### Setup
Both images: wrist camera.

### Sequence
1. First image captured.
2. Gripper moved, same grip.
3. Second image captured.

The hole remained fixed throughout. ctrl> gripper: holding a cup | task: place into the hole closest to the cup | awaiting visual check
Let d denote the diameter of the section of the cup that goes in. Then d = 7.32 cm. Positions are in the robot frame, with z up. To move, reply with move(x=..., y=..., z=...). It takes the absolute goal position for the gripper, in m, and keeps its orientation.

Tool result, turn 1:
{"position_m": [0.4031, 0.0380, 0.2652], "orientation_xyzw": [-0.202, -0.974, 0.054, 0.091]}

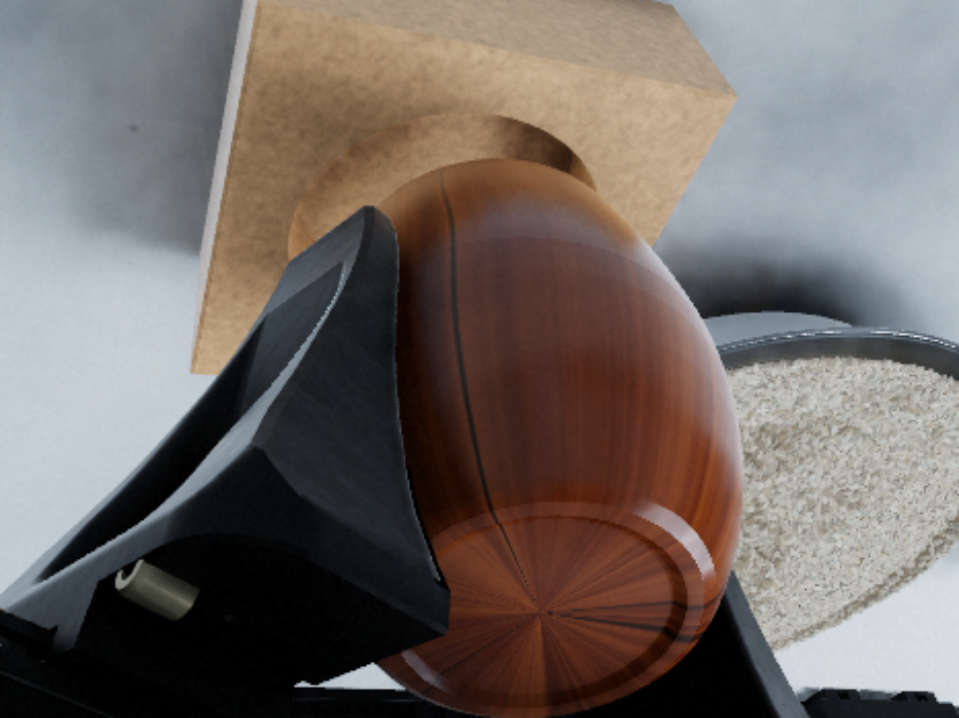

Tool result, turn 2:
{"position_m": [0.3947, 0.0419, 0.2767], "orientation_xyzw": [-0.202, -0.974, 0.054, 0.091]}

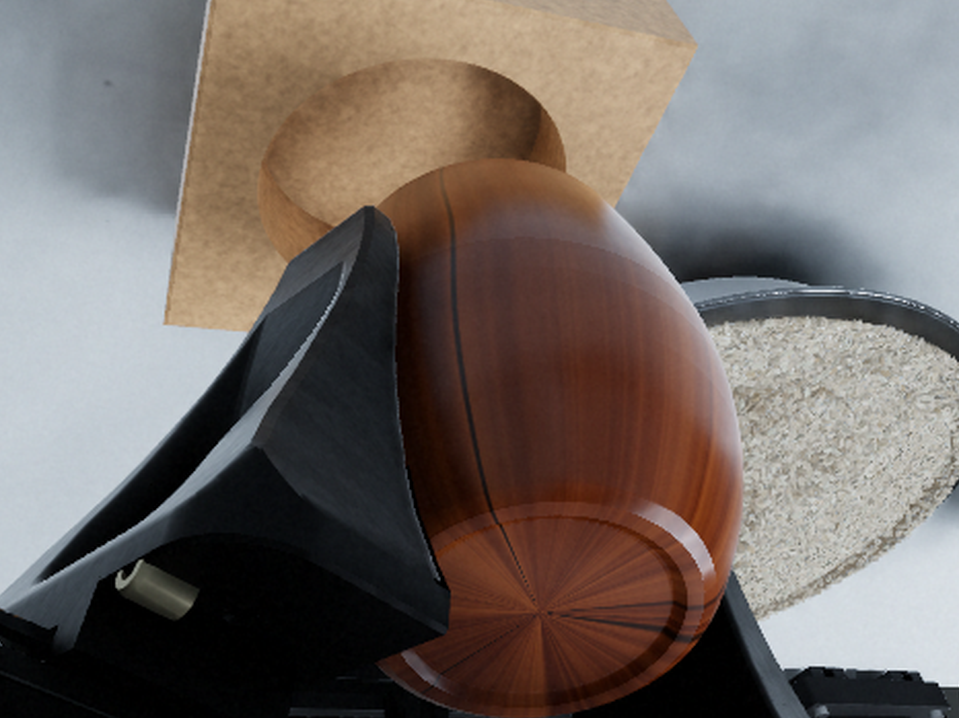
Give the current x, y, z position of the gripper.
[0.3947, 0.0419, 0.2767]

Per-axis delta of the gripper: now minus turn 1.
[-0.0084, 0.0039, 0.0115]
